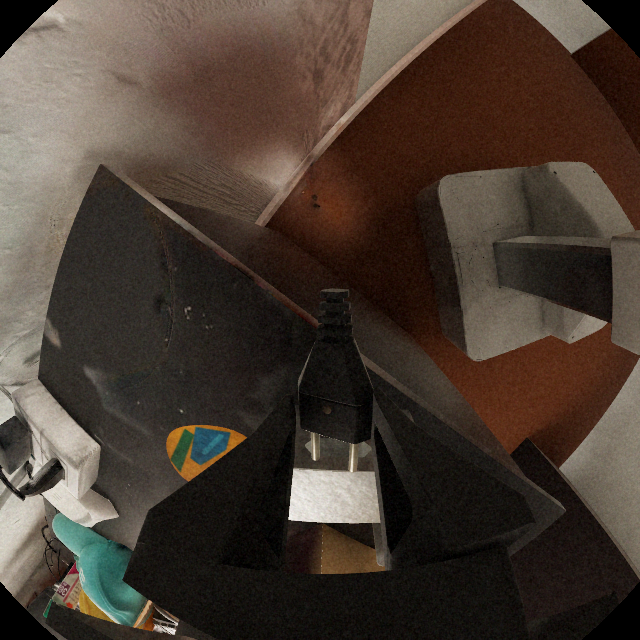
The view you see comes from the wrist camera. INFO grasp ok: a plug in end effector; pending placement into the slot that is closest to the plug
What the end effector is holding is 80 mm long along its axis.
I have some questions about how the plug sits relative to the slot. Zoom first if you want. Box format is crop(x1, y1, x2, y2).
crop(180, 220, 510, 550)
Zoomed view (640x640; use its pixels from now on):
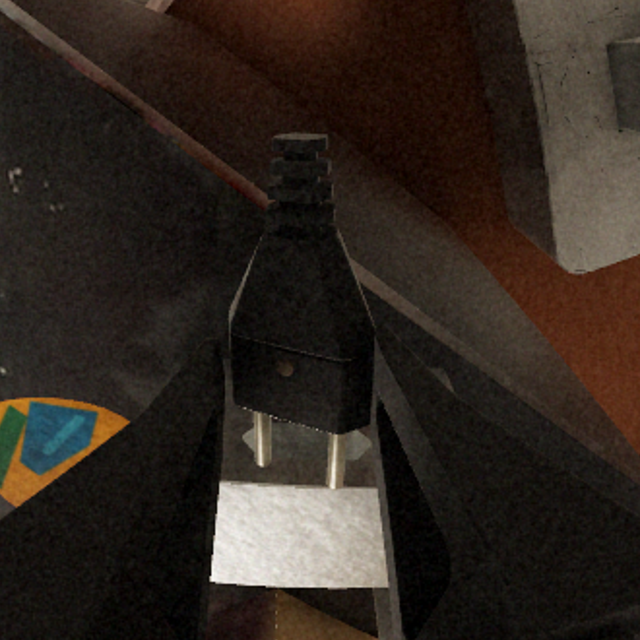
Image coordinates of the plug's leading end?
[298, 476]
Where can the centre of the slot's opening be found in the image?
[307, 441]
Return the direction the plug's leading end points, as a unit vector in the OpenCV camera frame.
[0.01, 0.97, 0.22]
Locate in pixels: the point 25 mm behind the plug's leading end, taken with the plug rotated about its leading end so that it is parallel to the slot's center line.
[307, 394]
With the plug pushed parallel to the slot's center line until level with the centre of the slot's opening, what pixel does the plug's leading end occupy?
[297, 486]
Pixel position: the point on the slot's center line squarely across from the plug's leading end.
[308, 431]
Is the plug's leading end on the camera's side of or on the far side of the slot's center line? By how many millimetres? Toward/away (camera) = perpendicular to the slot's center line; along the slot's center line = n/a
18.2 mm to the camera's side
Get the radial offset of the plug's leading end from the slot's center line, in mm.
18.2
